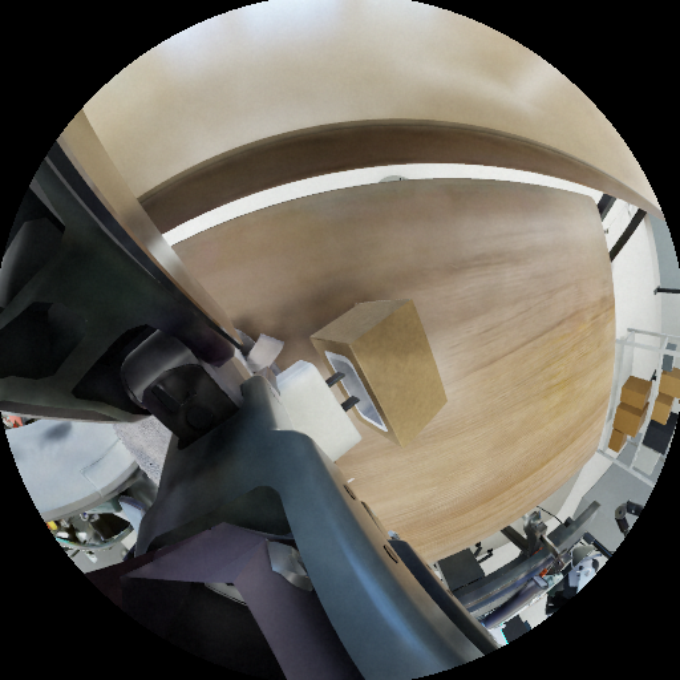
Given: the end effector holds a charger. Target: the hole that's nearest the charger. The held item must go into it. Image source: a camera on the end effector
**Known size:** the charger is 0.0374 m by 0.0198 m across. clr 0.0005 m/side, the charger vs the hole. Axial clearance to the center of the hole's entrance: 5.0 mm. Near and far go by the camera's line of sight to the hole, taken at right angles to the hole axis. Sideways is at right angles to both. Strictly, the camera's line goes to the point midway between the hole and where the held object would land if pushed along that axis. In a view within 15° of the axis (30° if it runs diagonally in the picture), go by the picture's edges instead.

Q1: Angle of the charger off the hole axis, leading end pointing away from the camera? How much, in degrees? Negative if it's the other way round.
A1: -1
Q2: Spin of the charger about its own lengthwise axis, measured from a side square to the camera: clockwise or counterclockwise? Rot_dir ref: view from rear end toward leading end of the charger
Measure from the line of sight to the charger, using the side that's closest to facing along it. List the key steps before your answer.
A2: Across its leading end, its midline runs from (340, 372) to (357, 398)
Square to the camera, that would run from (338, 372) to (359, 399)
So it's rolled about 25° clockwise
Final answer: clockwise
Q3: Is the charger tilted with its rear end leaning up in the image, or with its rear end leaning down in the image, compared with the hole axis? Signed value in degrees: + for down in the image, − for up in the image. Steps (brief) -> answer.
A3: Leading end at (349, 385)
20 mm back along its center line: (309, 416)
If it were straight, that would be at (310, 416)
The difference has a component of 0.4 px up in the image
At about 2.59 px/mm, that's 0.4 / 2.59 = 0.2 mm
Its rear end leans asin(0.2 / 20) = 1° that way, so its leading end points down in the image
Final answer: -1
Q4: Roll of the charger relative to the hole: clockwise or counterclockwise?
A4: counterclockwise
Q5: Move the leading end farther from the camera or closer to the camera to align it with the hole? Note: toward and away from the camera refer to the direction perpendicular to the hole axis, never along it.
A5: farther
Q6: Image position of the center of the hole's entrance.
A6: (356, 392)
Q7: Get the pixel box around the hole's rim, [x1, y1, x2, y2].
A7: [327, 356, 384, 427]
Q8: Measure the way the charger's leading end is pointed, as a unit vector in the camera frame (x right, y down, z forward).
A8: [0.77, -0.54, 0.34]
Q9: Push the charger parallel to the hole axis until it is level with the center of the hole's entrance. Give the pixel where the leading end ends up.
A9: (358, 378)
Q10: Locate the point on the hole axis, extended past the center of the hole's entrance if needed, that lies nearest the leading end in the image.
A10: (348, 399)
